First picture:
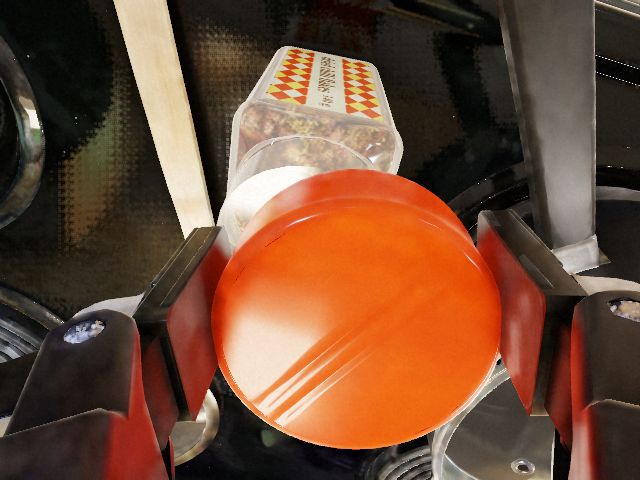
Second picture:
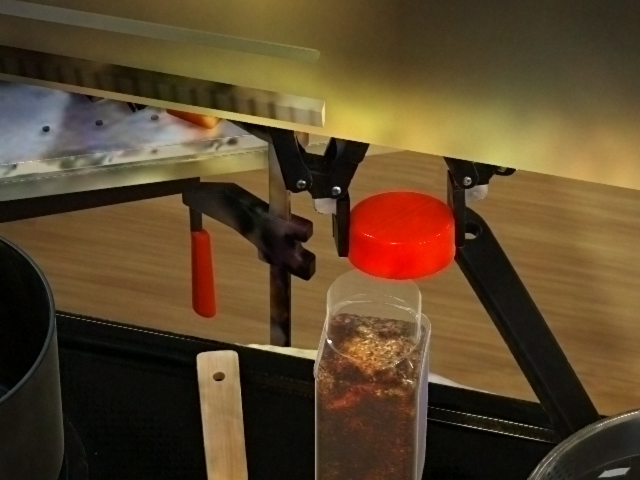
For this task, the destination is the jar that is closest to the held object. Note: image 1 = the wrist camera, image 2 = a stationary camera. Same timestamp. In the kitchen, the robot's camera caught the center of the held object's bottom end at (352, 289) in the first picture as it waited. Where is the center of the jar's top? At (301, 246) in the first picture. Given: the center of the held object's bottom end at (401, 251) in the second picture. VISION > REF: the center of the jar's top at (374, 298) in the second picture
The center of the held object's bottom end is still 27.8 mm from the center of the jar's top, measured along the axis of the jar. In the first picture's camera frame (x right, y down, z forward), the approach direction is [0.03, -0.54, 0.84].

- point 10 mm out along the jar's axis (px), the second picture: (374, 285)
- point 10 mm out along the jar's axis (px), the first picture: (299, 266)
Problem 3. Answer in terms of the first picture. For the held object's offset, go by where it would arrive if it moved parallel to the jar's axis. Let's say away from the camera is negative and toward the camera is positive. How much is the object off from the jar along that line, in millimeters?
+7.0 mm
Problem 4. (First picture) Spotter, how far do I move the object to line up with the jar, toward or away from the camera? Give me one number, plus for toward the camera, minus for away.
-7.0 mm
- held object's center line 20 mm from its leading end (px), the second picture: (400, 219)
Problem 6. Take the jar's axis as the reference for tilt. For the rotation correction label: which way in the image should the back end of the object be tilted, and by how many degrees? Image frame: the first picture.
Right, 2°
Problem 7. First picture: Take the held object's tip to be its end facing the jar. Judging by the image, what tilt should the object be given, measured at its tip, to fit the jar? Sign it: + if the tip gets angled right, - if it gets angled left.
-2°
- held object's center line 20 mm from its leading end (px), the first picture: (354, 337)
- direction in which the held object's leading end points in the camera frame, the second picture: [0.02, 0.86, 0.51]
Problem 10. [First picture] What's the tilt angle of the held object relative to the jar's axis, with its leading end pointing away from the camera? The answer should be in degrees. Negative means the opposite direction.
11
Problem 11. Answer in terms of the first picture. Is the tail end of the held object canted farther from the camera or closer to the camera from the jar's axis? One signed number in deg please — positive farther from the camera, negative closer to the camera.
-11
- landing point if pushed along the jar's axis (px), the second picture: (399, 290)
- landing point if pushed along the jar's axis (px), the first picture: (349, 227)
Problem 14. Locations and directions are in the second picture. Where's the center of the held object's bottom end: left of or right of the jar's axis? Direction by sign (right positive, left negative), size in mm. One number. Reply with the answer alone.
13.2
